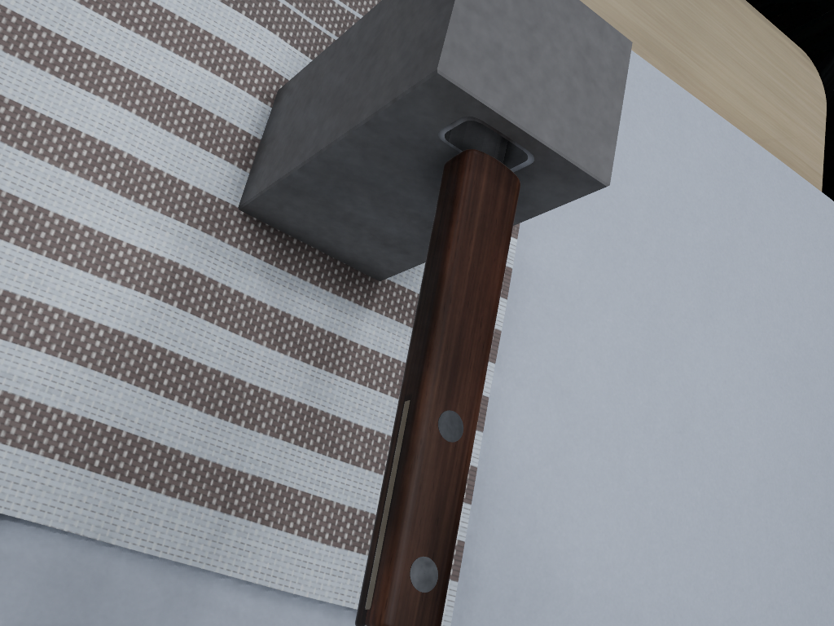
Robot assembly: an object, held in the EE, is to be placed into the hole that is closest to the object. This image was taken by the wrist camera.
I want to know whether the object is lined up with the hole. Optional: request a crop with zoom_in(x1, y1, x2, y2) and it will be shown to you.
zoom_in(290, 30, 660, 400)
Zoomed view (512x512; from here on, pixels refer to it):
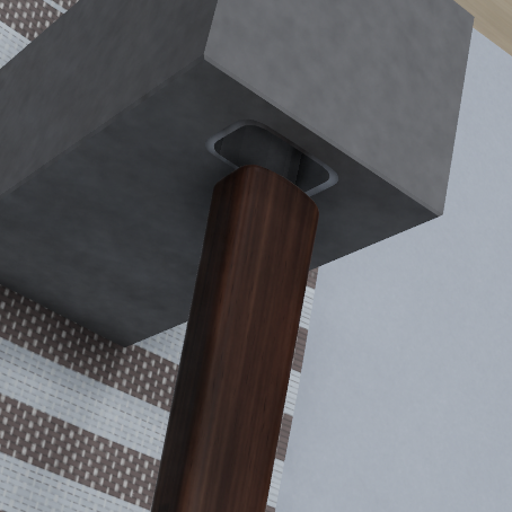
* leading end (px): [269, 188]
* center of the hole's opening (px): [272, 161]
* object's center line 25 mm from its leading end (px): [243, 324]
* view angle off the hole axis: 56.3°
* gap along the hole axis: 3.3 mm
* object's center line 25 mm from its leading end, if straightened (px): [237, 329]
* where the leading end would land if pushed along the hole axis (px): [272, 170]
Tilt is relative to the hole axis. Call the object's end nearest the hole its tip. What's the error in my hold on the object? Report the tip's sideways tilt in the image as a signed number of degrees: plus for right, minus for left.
-1.5°
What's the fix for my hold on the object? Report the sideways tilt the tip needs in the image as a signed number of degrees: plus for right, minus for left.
1.5°
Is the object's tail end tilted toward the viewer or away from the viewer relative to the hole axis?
toward
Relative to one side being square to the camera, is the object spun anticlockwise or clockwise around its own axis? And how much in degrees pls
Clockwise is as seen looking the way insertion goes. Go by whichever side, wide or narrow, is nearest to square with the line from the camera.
34.1° clockwise
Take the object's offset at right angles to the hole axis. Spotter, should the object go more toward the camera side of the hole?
Yes
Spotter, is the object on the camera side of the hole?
No
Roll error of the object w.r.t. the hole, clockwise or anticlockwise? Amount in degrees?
0.3° anticlockwise
